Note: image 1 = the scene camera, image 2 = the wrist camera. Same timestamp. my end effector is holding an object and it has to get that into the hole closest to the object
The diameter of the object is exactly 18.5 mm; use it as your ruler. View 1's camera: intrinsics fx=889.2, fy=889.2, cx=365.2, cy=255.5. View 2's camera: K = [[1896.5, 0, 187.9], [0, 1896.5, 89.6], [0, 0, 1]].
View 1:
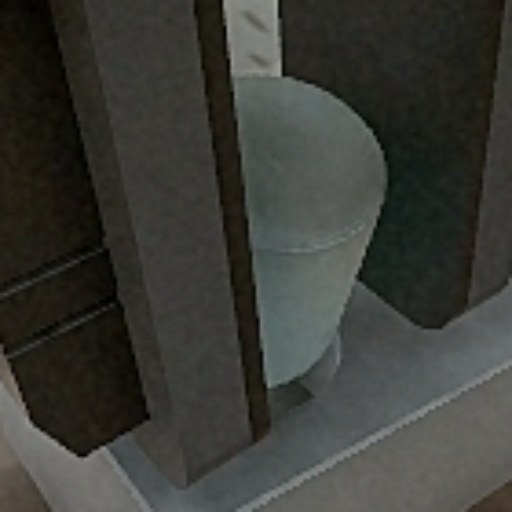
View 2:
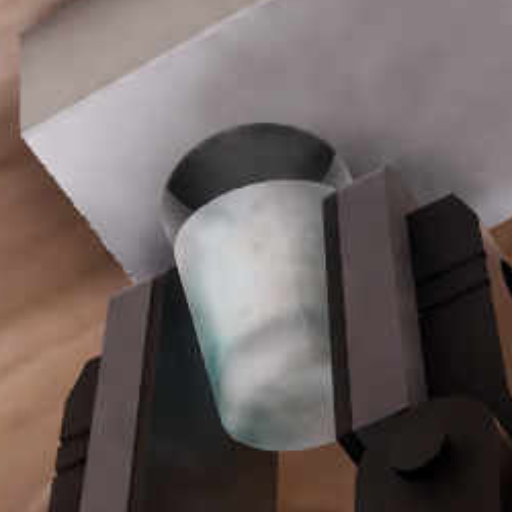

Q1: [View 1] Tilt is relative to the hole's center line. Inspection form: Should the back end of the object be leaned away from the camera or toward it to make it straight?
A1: The back end should be leaned 20° away from the camera.
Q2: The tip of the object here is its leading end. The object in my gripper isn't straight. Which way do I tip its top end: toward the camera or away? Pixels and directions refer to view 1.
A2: Away from the camera.
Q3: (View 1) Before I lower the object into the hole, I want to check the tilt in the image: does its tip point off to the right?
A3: No
